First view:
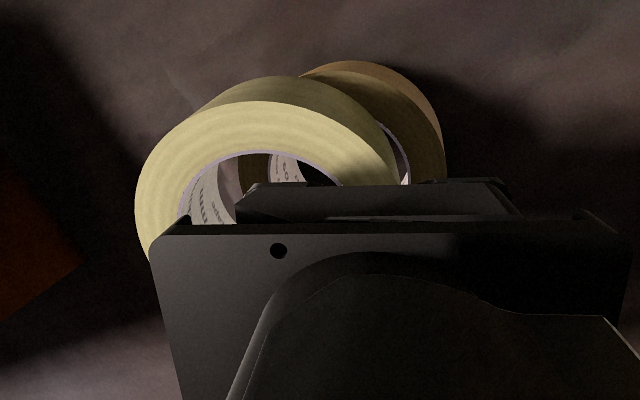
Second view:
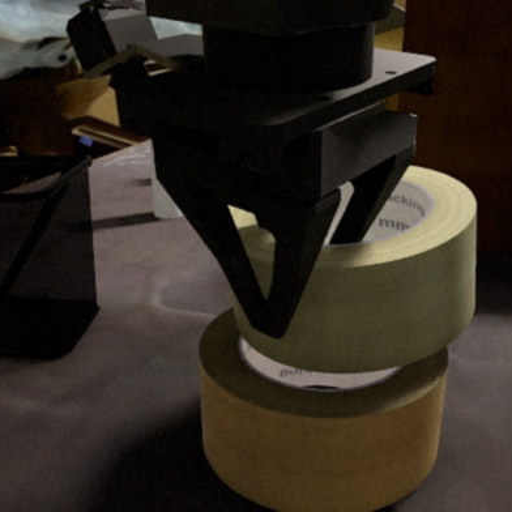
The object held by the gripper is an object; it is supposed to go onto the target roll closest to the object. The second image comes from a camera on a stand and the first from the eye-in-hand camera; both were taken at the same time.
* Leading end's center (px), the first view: (287, 187)
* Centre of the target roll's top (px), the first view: (336, 181)
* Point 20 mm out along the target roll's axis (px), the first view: (328, 195)
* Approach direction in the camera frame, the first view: [0.23, -0.40, 0.89]
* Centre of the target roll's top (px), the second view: (323, 341)
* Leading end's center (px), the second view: (353, 299)
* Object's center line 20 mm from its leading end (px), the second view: (350, 262)
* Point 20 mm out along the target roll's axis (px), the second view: (325, 302)
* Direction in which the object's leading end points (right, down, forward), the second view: [0.10, 0.89, 0.45]
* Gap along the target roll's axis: 13 mm
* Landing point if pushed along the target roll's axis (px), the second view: (351, 323)
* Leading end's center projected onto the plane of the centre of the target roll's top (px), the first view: (294, 179)
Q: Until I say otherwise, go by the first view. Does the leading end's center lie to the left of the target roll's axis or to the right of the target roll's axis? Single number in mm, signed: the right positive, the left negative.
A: -23
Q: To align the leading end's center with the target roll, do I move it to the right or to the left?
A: Right
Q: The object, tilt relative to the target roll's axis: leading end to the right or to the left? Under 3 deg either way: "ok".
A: Left
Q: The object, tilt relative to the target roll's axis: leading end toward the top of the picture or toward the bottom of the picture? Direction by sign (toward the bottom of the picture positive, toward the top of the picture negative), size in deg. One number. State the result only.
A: -2.8
